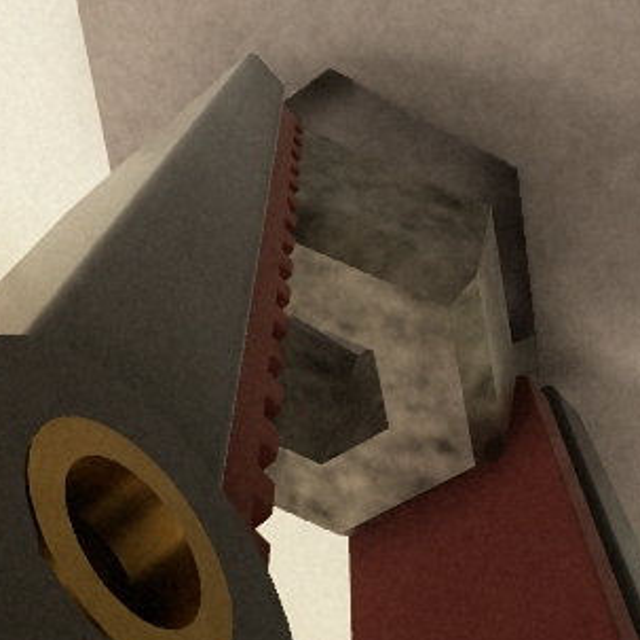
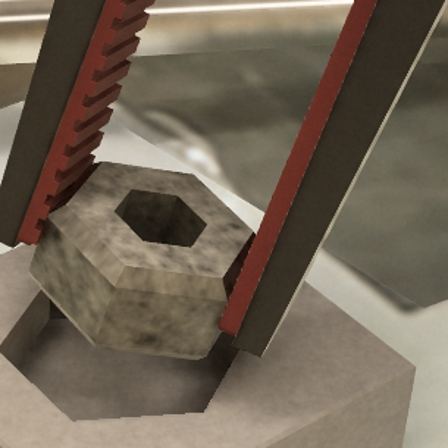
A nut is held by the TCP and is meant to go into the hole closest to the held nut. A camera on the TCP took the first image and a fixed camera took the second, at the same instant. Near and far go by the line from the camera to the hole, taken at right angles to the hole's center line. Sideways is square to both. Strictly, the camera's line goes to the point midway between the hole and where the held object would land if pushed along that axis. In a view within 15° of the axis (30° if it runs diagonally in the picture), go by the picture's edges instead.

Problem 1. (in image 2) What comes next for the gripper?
Swing the nut's rear end 13° left, pivoting on its leading end. Move the nut 2 mm towards the camera. Then push it straight in.
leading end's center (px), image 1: x=343, y=287
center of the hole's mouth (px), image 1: x=358, y=259
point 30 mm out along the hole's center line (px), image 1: x=205, y=417
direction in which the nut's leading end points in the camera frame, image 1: [0.23, -0.39, 0.89]
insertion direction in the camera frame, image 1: [0.43, -0.29, 0.85]
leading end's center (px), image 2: x=133, y=295
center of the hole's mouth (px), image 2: x=123, y=341
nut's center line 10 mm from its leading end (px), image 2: x=150, y=245
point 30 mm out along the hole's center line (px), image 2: x=131, y=189
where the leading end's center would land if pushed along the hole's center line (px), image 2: x=131, y=333
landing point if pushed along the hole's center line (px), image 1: x=377, y=252
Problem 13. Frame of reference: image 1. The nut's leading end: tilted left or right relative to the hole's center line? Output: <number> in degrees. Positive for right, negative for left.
-13
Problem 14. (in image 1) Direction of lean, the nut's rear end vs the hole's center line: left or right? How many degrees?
13° right
